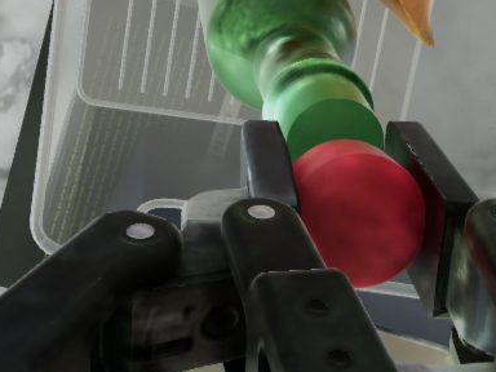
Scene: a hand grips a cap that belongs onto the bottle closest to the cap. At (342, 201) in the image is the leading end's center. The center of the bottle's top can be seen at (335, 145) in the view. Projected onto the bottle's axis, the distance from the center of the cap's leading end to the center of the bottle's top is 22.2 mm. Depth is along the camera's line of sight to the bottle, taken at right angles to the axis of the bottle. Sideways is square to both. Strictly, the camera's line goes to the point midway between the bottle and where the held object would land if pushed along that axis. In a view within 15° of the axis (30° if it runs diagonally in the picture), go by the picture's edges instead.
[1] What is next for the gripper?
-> Swing the cap's back end 5° left and 8° away from the camera, pivoting on its leading end. Shift the cap 3.5 mm right and 0.7 mm towards the camera. Then guide it straight on.
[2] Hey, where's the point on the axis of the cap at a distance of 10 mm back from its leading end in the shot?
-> (355, 217)
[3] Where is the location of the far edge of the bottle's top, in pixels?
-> (354, 186)
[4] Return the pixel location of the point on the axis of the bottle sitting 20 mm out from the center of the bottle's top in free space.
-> (355, 185)
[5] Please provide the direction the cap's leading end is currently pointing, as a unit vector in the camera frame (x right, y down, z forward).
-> [-0.03, -0.10, 0.99]
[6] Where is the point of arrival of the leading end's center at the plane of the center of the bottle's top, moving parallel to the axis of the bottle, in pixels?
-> (321, 155)
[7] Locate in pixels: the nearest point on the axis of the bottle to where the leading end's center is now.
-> (358, 190)
